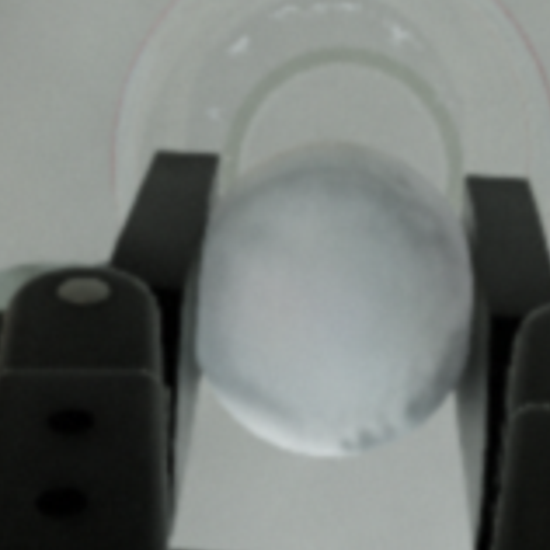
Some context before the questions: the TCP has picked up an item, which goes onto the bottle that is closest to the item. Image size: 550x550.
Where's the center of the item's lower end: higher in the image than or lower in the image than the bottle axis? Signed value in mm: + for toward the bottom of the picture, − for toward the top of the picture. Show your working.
Leading end at (333, 277), bottle at (342, 173)
Gap along the axis ≈ 8.5 mm
Pushed straight on, it lands at (333, 269)
Its miss has a component of 96.6 px toward the bottom of the picture
Scale that way ≈ 9.67 px/mm
Offset = 96.6 / 9.67 = 10.0 mm
Final answer: +10.0

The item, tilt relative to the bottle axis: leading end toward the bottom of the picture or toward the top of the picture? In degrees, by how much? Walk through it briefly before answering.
Leading end at (333, 277)
10 mm back along its center line: (331, 312)
If it were straight, that would be at (332, 288)
The difference has a component of 24.4 px toward the bottom of the picture
At about 10.98 px/mm, that's 24.4 / 10.98 = 2.2 mm
Its back end leans asin(2.2 / 10) = 13° that way, so its leading end points toward the top of the picture
Final answer: 13 degrees up

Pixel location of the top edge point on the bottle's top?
(342, 66)

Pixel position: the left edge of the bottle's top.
(238, 173)

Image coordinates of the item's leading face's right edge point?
(472, 278)

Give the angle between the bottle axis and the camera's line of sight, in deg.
2
